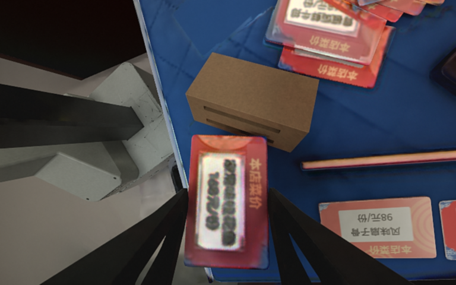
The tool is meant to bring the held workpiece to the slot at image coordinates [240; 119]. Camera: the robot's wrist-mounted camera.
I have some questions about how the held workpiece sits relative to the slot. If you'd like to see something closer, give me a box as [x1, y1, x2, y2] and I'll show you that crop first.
[90, 35, 340, 285]
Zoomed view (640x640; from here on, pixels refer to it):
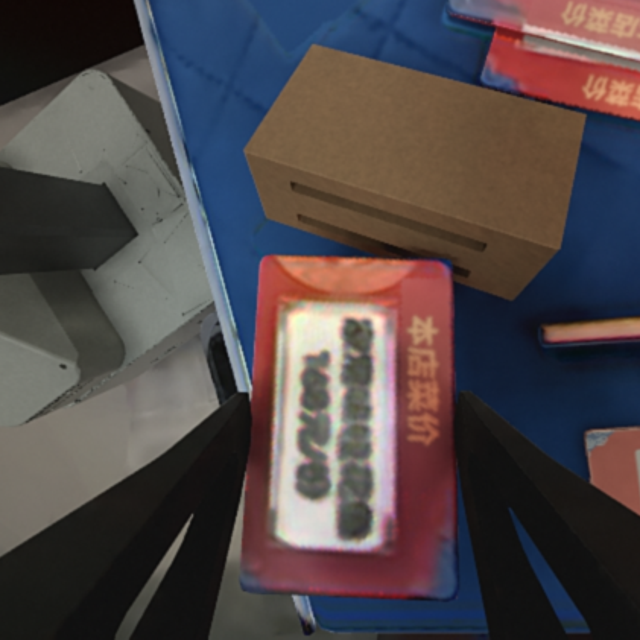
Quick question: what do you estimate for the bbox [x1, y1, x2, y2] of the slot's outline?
[289, 180, 487, 252]
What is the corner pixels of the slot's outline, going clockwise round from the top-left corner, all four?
[289, 180], [487, 243], [482, 252], [291, 191]
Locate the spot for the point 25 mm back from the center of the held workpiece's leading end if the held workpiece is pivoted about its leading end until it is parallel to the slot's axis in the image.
[322, 333]
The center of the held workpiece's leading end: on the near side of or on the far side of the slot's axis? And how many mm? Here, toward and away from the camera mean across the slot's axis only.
far side, 7.7 mm
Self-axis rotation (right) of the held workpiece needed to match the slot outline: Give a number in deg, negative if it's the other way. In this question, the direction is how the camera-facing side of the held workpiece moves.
-1.7
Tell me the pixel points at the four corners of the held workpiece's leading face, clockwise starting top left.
[262, 254], [450, 257], [449, 259], [264, 255]
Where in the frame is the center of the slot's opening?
[384, 215]
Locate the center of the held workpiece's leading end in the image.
[356, 256]
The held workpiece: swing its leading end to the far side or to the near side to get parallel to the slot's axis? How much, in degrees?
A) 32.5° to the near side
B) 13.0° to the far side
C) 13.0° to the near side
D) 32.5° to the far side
B
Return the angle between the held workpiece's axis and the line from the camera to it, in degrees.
77.2°
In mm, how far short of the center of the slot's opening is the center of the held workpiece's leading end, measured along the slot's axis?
11.8 mm
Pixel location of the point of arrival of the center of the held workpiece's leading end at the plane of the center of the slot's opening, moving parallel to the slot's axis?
[369, 224]
